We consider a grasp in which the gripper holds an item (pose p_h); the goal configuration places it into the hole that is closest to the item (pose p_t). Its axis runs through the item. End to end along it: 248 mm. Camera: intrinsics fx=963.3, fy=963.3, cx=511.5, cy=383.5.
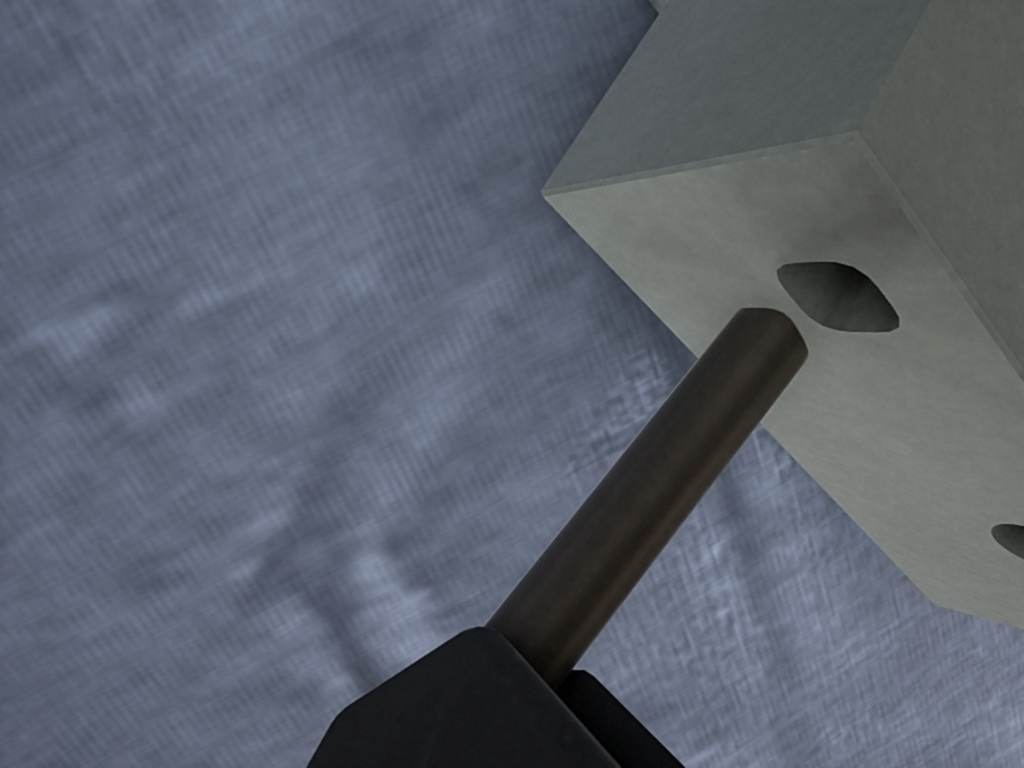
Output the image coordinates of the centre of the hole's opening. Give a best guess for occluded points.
(836, 298)

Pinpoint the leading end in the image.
(776, 328)

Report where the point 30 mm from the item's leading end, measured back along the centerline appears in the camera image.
(566, 597)

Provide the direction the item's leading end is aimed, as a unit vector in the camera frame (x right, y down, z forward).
[0.63, -0.71, 0.32]

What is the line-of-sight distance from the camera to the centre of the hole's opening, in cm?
9.0 cm

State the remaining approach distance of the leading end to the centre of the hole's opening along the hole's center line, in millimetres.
5.4 mm

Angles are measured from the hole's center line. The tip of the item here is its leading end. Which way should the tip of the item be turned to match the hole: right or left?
Left

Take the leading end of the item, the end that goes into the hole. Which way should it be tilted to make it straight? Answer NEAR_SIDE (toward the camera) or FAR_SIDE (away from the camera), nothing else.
NEAR_SIDE

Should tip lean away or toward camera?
toward

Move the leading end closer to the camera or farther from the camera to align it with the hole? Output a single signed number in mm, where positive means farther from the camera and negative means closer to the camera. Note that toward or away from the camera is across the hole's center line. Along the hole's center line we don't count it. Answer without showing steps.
0.3

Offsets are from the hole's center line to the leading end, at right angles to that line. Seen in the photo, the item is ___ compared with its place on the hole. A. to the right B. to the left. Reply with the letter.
B

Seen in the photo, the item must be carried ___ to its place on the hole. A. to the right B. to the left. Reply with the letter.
A

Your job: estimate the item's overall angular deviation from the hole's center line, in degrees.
9.1°
